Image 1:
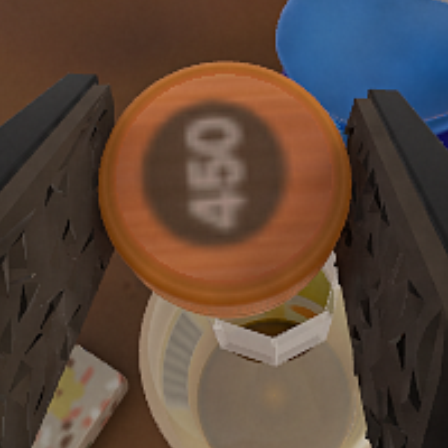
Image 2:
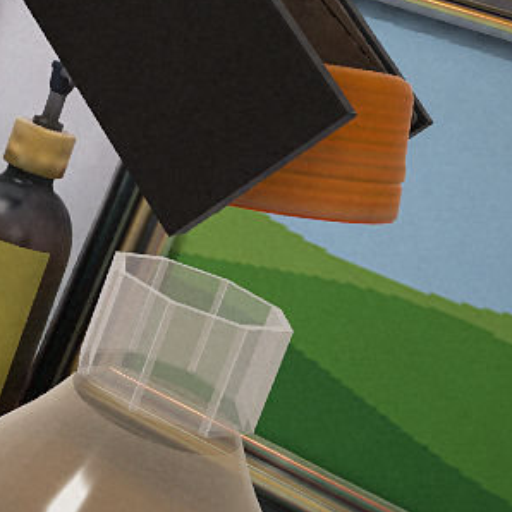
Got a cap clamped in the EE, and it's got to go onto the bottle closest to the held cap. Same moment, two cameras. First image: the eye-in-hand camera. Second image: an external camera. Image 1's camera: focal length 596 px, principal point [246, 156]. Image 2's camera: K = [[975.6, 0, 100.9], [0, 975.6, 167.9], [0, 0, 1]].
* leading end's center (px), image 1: [228, 207]
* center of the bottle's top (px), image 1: [267, 265]
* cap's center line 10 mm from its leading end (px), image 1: [226, 190]
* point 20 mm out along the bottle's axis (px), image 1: [265, 215]
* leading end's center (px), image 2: [276, 201]
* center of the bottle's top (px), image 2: [201, 289]
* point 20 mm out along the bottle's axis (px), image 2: [253, 152]
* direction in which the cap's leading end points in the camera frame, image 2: [-0.14, 0.99, 0.09]
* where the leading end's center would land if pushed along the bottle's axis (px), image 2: [239, 298]
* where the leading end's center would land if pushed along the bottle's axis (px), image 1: [235, 243]
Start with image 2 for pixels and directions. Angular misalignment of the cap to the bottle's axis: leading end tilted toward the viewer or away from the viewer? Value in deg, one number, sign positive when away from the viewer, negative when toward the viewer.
-0.8
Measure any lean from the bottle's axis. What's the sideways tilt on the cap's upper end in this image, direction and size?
Left, 12.1°
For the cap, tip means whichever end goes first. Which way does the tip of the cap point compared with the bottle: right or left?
Right
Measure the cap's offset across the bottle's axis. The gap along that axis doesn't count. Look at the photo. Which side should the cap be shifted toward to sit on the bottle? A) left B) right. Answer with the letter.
A
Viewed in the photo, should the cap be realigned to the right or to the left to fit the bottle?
Left
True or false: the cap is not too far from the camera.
False
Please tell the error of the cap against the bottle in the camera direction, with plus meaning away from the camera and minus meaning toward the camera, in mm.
+4.2 mm
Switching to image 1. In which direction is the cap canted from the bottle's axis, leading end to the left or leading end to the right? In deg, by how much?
1.3° left
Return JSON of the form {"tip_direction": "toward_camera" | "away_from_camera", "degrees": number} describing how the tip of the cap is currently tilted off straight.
{"tip_direction": "away_from_camera", "degrees": 12.0}
